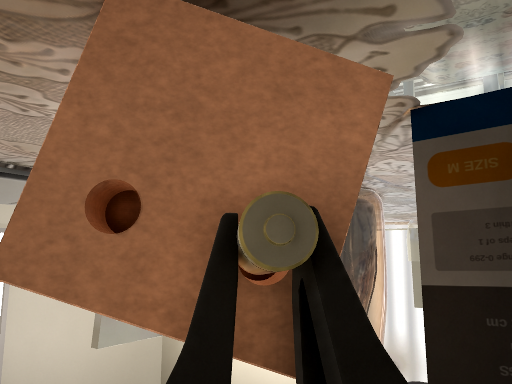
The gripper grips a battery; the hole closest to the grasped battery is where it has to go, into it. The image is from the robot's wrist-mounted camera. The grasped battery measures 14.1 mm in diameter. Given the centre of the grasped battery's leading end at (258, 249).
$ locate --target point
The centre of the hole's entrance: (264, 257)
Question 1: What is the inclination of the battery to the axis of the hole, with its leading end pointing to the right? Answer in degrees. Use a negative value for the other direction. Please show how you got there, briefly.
Leading end at (258, 249)
50 mm back along its center line: (280, 228)
If it were straight, that would be at (282, 246)
The difference has a component of 2.1 px to the left
At about 5.79 px/mm, that's 2.1 / 5.79 = 0.4 mm
Its tail end leans asin(0.4 / 50) = 0° that way
=> 0

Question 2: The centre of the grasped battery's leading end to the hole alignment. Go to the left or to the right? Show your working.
Leading end at (258, 249), hole at (264, 257)
Gap along the axis ≈ 3.8 mm
Pushed straight in, it lands at (257, 249)
Its miss has a component of 7.3 px to the left
Scale that way ≈ 3.38 px/mm
Offset = 7.3 / 3.38 = 2.2 mm
=> Right

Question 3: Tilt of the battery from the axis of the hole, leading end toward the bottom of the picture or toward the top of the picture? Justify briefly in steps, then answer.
Leading end at (258, 249)
50 mm back along its center line: (280, 228)
If it were straight, that would be at (282, 246)
The difference has a component of 18.0 px toward the top of the picture
At about 5.86 px/mm, that's 18.0 / 5.86 = 3.1 mm
Its tail end leans asin(3.1 / 50) = 4° that way, so its leading end points toward the bottom of the picture
=> Down

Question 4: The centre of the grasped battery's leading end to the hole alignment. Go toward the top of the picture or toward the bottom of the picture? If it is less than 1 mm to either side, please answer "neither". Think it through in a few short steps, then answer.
Leading end at (258, 249), hole at (264, 257)
Gap along the axis ≈ 3.8 mm
Pushed straight in, it lands at (257, 249)
Its miss has a component of 7.8 px toward the top of the picture
Scale that way ≈ 3.42 px/mm
Offset = 7.8 / 3.42 = 2.3 mm
=> Down

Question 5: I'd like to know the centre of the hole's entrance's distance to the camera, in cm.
12.7 cm

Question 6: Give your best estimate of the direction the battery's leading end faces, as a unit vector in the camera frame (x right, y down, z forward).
[-0.07, 0.20, 0.98]

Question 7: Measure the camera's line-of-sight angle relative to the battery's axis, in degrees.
6°
